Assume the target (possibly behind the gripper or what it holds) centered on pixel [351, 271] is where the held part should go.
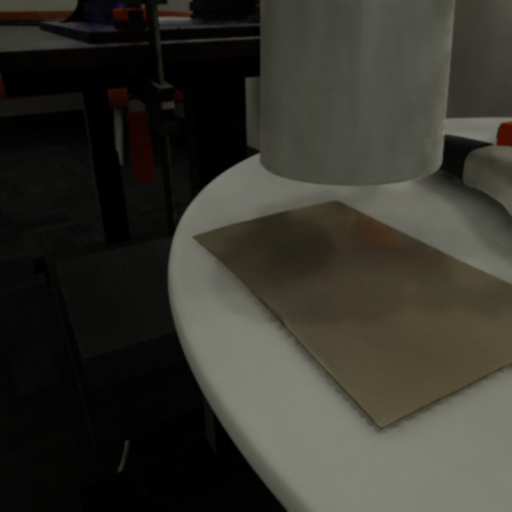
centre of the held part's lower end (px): (347, 162)
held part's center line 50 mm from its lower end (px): (352, 58)
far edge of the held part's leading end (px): (349, 143)
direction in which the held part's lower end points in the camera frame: [0.03, 0.91, 0.41]
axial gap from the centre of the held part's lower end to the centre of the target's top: 44 mm
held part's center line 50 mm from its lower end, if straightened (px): (355, 58)
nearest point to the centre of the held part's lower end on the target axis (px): (359, 186)

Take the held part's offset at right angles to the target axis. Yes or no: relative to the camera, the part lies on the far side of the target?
Yes

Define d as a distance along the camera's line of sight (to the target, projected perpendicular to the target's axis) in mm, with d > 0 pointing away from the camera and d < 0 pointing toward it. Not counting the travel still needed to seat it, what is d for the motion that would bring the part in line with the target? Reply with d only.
-37

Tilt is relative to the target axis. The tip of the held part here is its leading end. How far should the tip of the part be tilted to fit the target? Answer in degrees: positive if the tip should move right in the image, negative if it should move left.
-2°

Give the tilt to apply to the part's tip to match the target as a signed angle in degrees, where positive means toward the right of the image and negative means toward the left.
-2°

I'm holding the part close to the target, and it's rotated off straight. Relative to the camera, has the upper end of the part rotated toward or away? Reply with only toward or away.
away

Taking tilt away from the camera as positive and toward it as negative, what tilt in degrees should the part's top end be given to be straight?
-3°

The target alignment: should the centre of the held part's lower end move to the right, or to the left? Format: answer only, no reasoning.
right

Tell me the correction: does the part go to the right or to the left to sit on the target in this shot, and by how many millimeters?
To the right, 7 millimeters
